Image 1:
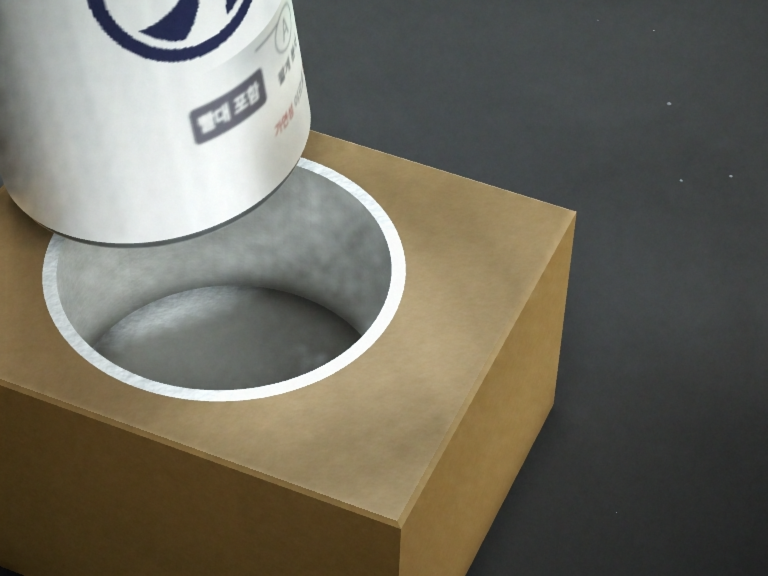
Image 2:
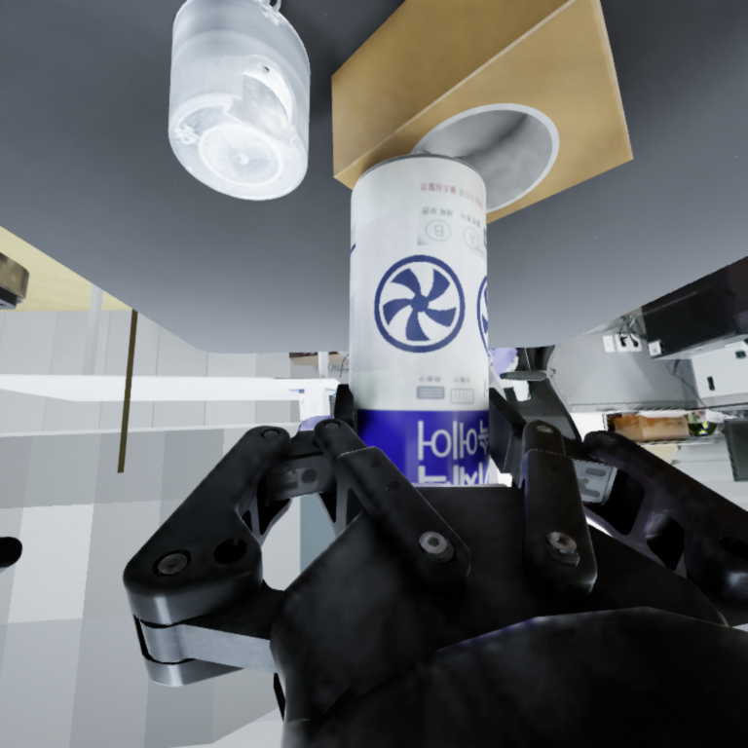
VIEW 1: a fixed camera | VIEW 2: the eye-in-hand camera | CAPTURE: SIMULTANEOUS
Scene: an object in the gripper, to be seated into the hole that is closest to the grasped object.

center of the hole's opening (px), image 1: [224, 266]
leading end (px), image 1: [157, 144]
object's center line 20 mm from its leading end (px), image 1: [138, 64]
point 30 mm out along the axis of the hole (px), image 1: [219, 145]
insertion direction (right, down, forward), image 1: [-0.02, 0.71, 0.71]
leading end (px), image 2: [416, 195]
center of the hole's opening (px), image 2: [476, 171]
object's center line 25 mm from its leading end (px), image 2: [416, 248]
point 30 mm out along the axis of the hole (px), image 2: [483, 231]
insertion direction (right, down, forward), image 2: [-0.04, -0.98, 0.19]
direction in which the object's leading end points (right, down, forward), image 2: [0.01, -1.00, 0.07]
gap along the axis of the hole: 8.9 mm
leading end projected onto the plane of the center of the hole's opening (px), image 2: [415, 178]
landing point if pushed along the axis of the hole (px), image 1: [159, 179]
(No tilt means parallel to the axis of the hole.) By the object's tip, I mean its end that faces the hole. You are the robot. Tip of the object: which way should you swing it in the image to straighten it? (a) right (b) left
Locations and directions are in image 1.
b
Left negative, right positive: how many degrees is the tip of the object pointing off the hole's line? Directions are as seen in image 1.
7°
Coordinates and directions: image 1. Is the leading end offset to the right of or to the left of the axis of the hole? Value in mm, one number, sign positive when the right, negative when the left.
-11.5
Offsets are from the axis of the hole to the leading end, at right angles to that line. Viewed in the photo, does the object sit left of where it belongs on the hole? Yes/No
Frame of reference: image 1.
Yes
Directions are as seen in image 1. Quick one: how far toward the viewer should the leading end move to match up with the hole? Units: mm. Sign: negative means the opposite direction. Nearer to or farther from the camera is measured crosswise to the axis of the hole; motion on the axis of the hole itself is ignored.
25.3
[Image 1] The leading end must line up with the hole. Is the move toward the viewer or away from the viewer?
toward
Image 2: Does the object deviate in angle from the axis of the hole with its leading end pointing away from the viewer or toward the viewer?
toward
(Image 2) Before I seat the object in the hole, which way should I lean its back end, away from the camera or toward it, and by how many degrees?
Toward the camera, by 6 degrees.
